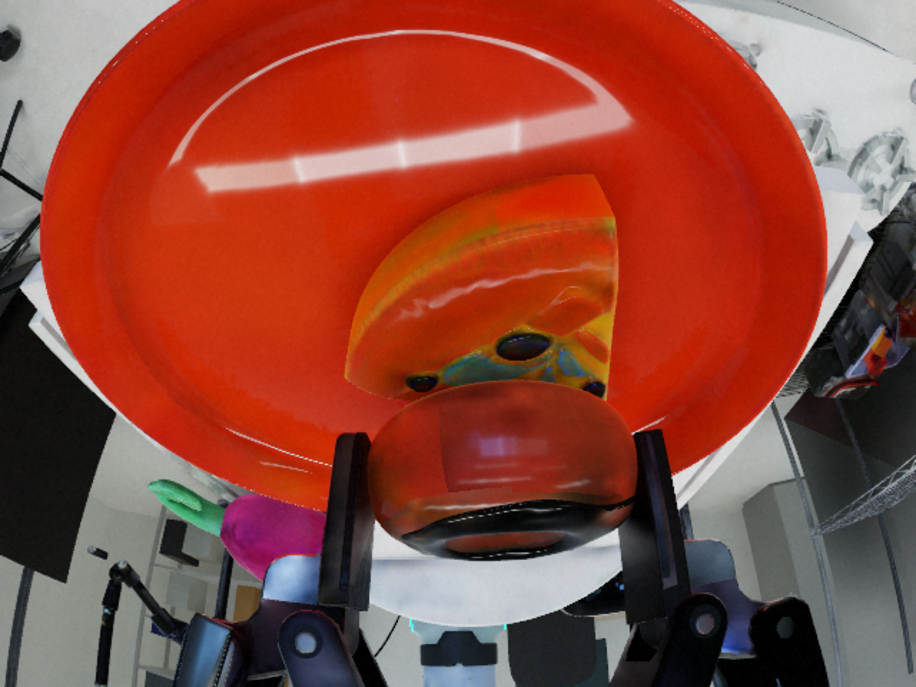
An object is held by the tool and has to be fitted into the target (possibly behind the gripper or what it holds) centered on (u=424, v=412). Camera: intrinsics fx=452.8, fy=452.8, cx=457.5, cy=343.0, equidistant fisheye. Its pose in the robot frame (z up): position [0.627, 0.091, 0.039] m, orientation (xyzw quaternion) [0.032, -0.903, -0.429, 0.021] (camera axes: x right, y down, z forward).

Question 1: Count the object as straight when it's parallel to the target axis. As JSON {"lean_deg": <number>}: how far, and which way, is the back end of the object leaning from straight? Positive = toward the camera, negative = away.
{"lean_deg": -1.9}
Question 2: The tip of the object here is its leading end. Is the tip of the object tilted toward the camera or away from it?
toward
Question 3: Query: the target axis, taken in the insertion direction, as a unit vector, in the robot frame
[0.00, 0.00, -1.00]
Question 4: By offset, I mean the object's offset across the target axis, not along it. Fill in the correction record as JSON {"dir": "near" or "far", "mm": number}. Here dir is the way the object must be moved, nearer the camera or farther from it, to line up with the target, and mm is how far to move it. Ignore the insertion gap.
{"dir": "near", "mm": 6.2}
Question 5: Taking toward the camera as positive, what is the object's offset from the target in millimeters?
-6.2 mm
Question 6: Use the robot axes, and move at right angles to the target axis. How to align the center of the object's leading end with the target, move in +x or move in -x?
+x
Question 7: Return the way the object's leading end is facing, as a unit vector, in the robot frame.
[0.00, -0.03, -1.00]
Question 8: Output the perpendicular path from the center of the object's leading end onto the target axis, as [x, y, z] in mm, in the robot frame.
[17.7, -4.6, 0.0]
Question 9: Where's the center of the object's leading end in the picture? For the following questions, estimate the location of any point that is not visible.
(498, 436)
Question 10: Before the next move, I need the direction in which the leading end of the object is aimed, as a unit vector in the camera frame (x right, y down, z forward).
[0.00, -0.80, 0.61]
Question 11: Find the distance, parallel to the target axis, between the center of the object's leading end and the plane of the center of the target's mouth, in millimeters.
3.3 mm
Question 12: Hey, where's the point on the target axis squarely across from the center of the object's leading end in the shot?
(424, 425)
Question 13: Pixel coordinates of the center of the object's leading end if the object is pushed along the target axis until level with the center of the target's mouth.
(497, 424)
